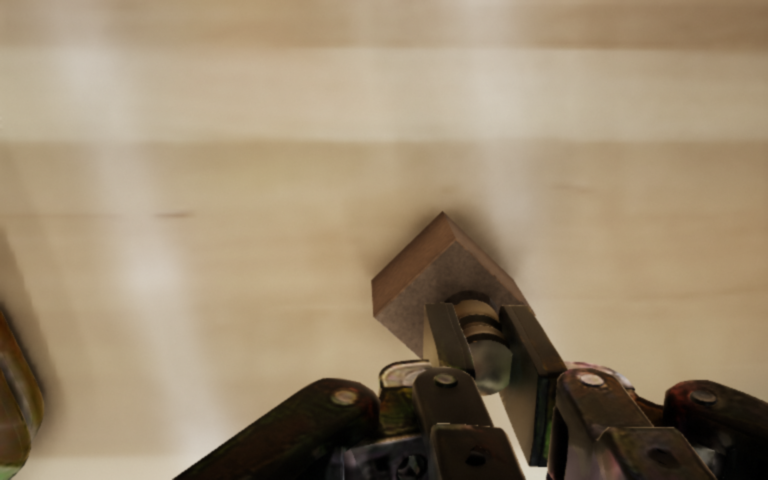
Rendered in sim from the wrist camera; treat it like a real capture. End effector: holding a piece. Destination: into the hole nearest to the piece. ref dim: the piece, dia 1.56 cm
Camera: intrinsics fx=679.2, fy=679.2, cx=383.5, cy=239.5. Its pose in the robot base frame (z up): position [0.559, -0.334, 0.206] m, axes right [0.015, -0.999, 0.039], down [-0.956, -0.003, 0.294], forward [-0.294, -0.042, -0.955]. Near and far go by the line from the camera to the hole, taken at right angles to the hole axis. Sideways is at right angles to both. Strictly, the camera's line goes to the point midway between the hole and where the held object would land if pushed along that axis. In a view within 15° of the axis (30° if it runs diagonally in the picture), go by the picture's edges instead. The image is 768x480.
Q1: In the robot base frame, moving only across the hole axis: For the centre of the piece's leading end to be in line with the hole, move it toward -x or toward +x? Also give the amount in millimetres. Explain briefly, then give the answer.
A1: Move to the right ≈ 0.4 mm, along [0.38, -0.93, 0.00]
Move away from the viewer ≈ 2.0 mm, along [-0.93, -0.38, 0.00]
x: 0.4 × 0.38 + 2.0 × -0.93 = -1.7 mm
Answer: 1.7 mm -x

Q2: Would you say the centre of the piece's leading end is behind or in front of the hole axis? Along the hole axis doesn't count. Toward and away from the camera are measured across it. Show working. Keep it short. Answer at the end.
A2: Leading end at [468, 325], hole at [468, 319]
Gap along the axis ≈ 7.6 mm
Pushed straight in, it lands at [464, 313]
Its miss has a component of 6.9 px toward the viewer
Scale that way ≈ 3.39 px/mm
Offset = 6.9 / 3.39 = 2.0 mm
Answer: in front

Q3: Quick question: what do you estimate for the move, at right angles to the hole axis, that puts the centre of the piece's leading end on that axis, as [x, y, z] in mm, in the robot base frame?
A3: [-1.7, -1.1, 0.0]

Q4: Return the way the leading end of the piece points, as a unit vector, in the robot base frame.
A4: [0.03, 0.00, -1.00]

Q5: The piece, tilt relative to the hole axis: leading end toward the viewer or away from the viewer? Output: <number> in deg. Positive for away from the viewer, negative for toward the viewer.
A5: -1

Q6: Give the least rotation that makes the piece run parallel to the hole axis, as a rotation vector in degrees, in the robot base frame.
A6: [0, 2, 0]

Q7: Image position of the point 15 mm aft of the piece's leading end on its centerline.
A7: [478, 352]

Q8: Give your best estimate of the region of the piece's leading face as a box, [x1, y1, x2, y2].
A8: [439, 297, 498, 351]

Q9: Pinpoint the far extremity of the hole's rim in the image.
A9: [478, 345]

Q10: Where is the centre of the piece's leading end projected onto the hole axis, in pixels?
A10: [472, 331]

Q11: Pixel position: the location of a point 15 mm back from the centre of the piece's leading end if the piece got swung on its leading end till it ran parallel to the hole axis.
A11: [478, 351]
